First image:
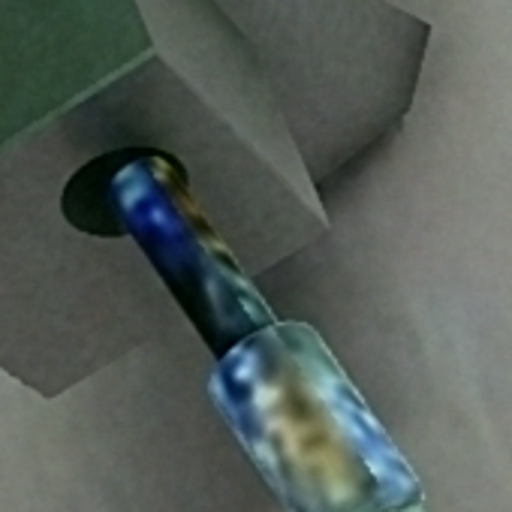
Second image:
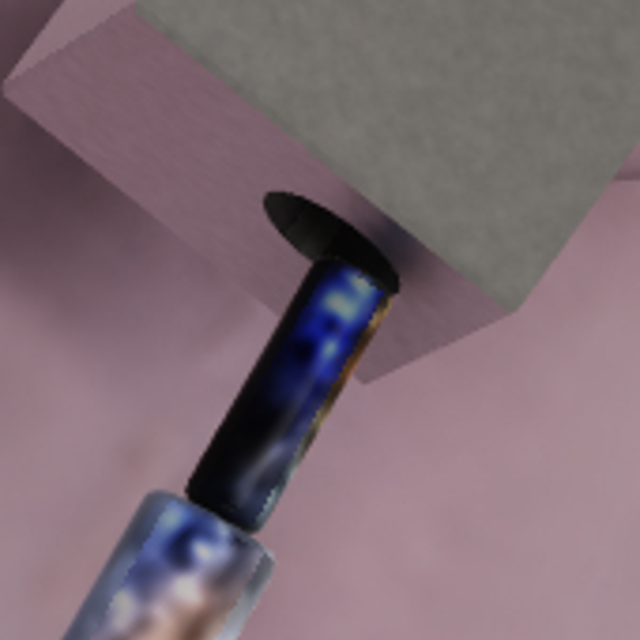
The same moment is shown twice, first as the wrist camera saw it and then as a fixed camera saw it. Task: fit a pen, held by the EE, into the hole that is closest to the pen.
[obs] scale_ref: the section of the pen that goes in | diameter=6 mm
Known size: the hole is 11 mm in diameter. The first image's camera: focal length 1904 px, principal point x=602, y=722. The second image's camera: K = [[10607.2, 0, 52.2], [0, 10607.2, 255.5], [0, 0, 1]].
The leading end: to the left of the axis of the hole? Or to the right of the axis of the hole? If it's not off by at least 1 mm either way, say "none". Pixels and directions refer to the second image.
right
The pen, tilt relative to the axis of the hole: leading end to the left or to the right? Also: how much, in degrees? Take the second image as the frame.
left, 6 degrees
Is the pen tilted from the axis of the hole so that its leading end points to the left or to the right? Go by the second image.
left
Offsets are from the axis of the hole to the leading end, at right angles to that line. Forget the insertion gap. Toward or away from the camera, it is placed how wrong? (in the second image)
Too much toward the camera
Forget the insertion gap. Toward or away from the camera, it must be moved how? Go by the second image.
Away from the camera
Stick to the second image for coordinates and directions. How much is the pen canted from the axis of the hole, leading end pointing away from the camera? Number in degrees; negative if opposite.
-14
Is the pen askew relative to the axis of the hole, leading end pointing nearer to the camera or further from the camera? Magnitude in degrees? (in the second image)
nearer, 14 degrees
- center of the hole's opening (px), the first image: x=125, y=193
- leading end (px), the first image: x=134, y=175
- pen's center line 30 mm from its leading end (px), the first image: x=328, y=459
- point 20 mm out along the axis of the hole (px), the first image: x=198, y=380
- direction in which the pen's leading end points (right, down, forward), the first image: [-0.56, -0.81, 0.15]
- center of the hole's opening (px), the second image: x=331, y=244
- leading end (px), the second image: x=359, y=271
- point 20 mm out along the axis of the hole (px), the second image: x=164, y=474
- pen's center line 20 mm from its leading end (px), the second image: x=211, y=530
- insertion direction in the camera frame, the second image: [0.56, -0.77, 0.31]
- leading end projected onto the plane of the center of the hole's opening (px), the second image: x=368, y=257
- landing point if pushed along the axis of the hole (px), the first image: x=129, y=165
